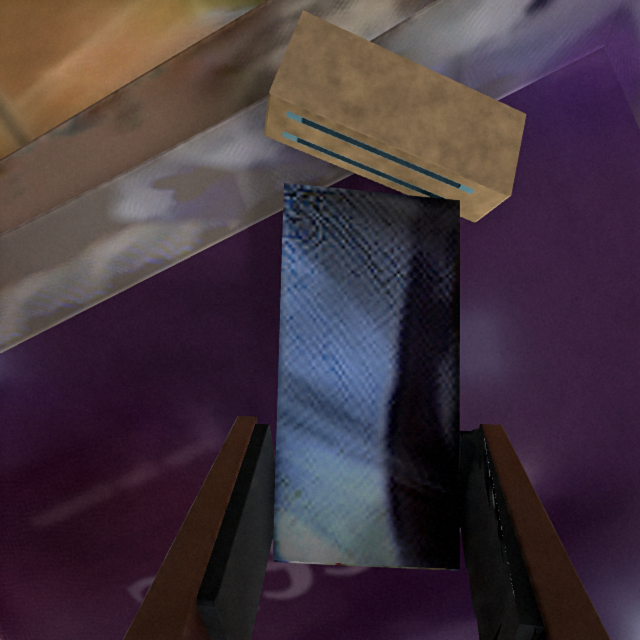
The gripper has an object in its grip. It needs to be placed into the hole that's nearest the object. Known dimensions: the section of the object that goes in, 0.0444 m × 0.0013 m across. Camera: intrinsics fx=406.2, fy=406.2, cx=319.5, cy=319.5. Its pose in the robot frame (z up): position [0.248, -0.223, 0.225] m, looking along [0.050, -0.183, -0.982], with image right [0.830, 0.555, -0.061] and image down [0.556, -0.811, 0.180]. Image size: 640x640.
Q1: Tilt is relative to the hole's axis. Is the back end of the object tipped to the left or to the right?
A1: right

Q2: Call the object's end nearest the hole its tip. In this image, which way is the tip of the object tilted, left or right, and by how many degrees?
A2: Left, 14.7 degrees

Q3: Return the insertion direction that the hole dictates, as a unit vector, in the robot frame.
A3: [-0.26, 0.85, -0.45]

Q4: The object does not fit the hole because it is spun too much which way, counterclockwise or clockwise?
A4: counterclockwise

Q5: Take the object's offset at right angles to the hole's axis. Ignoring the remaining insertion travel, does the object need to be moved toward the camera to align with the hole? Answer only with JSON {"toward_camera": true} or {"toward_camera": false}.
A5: {"toward_camera": false}

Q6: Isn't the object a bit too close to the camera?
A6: Yes

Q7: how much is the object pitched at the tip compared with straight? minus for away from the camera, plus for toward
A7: +6.4°

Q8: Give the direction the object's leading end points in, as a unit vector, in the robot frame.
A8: [-0.51, 0.79, -0.34]

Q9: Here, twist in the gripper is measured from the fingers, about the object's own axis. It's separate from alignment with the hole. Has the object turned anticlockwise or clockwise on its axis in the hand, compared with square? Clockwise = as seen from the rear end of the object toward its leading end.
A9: clockwise
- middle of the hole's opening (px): [383, 154]
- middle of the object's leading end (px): [372, 190]
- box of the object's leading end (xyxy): [284, 183, 459, 195]
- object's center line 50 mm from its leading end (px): [369, 393]
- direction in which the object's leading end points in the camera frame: [0.04, -0.99, 0.16]

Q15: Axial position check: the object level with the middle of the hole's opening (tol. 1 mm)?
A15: no
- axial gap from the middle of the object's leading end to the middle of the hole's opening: 11.5 mm
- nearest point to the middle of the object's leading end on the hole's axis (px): [371, 191]
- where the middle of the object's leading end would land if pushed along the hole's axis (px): [384, 152]
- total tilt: 16.0°
